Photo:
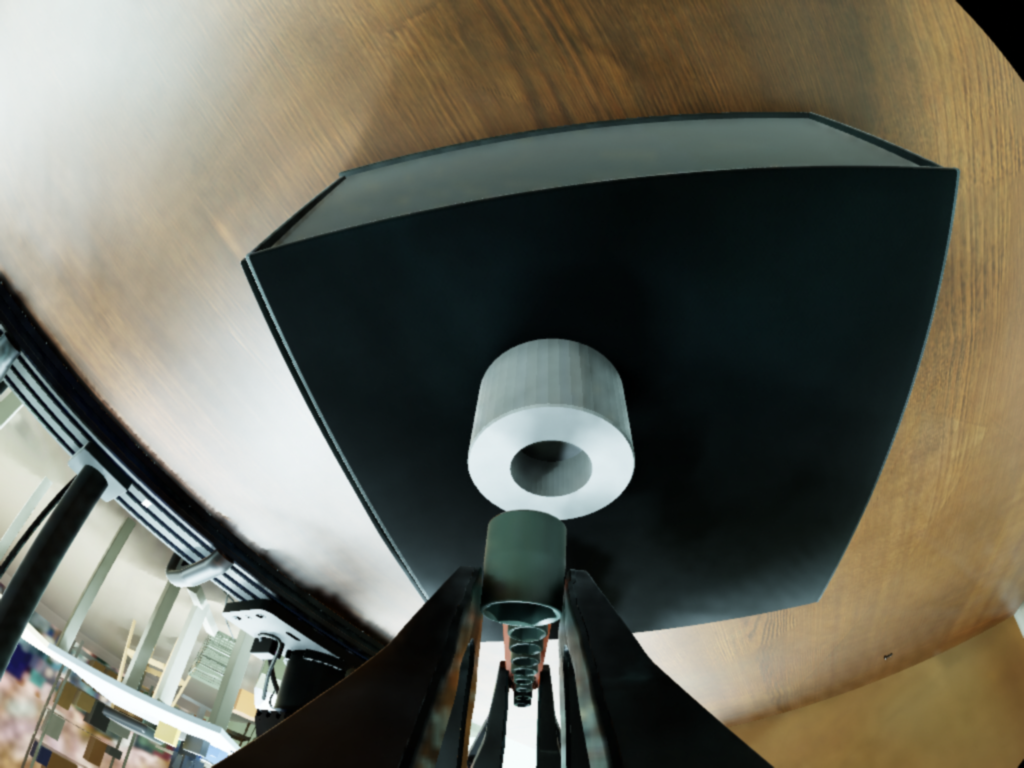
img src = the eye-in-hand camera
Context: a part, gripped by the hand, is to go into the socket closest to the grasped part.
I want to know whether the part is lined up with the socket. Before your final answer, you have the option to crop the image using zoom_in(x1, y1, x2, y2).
zoom_in(440, 420, 730, 710)
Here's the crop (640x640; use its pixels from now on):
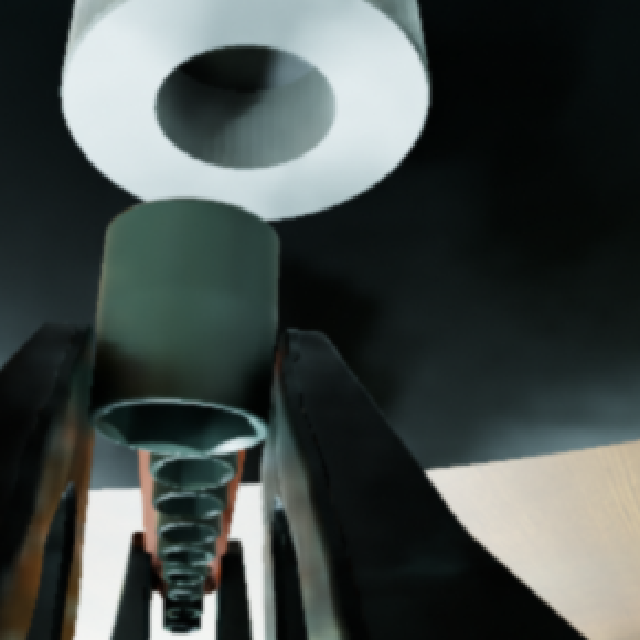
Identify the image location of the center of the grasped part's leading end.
(192, 236)
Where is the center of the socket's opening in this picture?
(245, 110)
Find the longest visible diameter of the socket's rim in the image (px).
182 px
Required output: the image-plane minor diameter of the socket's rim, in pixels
124 px
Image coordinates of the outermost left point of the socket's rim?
(154, 108)
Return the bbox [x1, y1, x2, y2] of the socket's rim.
[154, 44, 336, 169]
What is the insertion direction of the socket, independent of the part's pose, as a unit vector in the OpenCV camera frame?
[0.06, -0.60, 0.79]
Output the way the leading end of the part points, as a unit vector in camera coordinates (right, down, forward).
[0.08, -0.72, 0.69]
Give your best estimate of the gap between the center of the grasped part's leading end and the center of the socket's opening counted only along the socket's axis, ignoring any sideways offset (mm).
14.4 mm
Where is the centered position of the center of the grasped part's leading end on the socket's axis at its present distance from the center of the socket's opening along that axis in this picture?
(244, 224)
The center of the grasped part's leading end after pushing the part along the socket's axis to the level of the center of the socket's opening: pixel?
(198, 123)
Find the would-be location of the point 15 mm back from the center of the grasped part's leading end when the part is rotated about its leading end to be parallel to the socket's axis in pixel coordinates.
(185, 375)
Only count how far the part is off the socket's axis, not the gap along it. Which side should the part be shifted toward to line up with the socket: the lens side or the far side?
the lens side
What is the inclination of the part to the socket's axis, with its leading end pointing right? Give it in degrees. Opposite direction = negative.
1
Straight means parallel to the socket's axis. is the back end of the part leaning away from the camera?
yes
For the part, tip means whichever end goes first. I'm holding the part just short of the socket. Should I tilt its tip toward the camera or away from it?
Away from the camera.
